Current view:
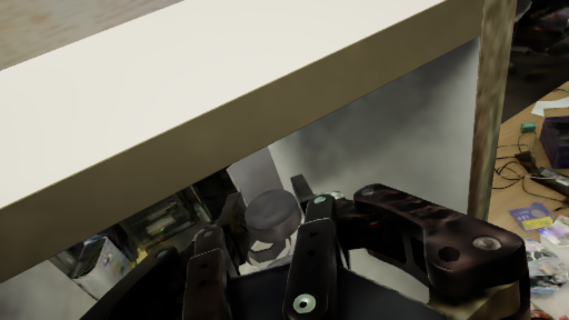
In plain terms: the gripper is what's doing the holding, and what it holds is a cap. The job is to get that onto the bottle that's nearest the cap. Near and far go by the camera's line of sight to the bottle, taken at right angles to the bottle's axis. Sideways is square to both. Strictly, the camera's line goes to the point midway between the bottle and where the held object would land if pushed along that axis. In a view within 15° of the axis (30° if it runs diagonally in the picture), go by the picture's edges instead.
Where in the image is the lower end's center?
[276, 222]
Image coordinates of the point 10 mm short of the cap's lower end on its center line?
[270, 208]
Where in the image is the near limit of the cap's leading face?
[285, 239]
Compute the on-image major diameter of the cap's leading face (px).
53 px
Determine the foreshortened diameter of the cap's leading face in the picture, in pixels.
37 px
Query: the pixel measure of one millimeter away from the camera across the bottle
1.4
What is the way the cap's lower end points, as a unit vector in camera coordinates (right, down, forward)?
[0.29, 0.78, 0.56]
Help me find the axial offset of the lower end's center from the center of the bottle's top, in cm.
0.3 cm
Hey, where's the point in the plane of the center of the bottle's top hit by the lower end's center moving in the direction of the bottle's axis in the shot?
[278, 225]
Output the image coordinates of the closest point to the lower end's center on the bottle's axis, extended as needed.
[260, 231]
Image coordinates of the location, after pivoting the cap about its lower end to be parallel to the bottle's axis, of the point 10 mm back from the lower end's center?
[270, 208]
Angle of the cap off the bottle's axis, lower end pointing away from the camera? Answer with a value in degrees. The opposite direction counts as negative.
-0.3
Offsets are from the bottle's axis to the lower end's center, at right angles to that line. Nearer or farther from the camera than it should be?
farther
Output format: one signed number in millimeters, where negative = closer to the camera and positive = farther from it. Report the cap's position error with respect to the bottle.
1
